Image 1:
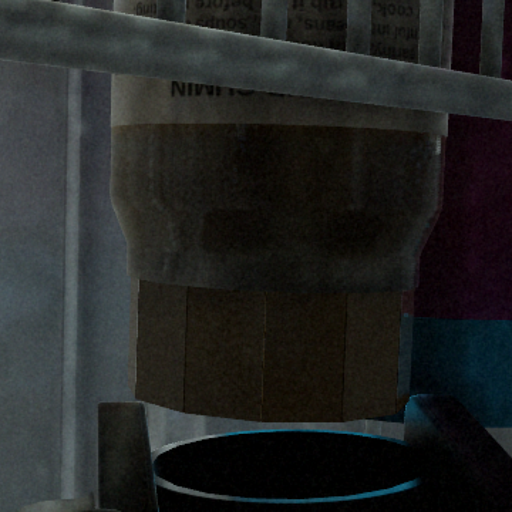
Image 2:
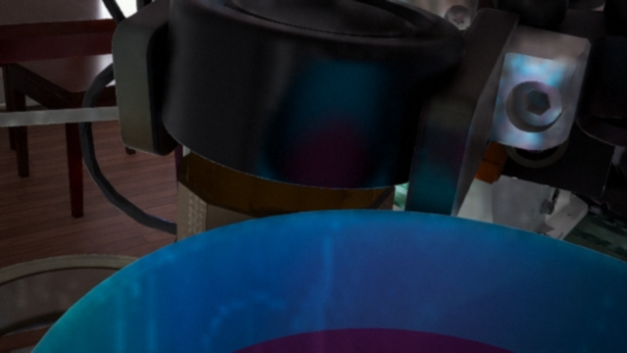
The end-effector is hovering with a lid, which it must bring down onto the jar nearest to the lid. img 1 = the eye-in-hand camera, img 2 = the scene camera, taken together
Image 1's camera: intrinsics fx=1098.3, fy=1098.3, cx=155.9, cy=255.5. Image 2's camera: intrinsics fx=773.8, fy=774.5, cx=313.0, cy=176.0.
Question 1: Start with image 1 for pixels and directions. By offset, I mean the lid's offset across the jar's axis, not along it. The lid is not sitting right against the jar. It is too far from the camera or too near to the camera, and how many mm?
Too far from the camera, by 8.5 mm.
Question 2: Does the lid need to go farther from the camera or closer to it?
Closer to the camera, by 8.5 mm.
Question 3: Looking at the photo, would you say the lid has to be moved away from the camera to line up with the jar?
No
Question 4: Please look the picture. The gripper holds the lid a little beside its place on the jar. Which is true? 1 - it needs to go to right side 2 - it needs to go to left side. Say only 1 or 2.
2
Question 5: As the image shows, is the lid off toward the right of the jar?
Yes
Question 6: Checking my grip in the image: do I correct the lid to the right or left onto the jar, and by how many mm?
Left, 3.3 mm
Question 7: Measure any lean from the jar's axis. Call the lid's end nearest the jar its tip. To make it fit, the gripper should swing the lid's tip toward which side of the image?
Right
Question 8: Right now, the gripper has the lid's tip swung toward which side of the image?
Left
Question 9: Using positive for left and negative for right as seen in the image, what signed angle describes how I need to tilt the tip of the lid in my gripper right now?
-4.2°
